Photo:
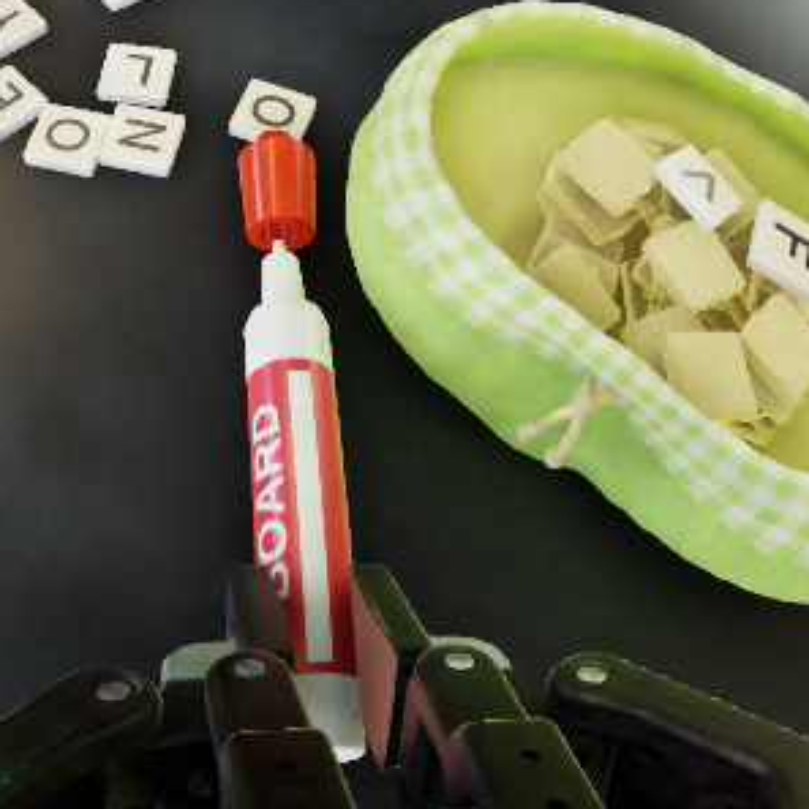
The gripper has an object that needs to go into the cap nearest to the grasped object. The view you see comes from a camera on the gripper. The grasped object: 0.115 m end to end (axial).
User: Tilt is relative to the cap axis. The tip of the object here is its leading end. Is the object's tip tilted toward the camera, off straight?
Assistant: No.
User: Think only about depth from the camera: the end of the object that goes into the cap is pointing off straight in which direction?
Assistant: Away from the camera
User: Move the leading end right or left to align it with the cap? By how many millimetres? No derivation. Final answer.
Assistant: 0.8 mm right
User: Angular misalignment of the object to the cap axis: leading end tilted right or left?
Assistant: left
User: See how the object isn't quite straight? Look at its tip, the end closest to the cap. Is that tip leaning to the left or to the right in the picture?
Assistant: Left
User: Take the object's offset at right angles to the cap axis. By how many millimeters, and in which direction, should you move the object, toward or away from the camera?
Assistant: 4.5 mm away from the camera
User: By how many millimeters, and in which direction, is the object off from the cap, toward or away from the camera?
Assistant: 4.5 mm toward the camera
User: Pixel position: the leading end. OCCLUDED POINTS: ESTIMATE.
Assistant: (278, 241)
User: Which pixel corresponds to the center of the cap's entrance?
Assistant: (281, 234)
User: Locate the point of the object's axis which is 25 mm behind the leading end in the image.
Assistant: (286, 330)
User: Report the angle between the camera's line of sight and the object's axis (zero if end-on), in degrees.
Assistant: 49
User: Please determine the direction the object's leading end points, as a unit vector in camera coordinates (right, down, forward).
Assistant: [0.00, -0.86, 0.51]
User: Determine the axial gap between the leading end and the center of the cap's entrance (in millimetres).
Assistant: 4.6
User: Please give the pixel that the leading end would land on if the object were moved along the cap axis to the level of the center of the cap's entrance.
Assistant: (277, 224)
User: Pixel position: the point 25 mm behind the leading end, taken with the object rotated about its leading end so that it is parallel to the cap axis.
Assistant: (283, 340)
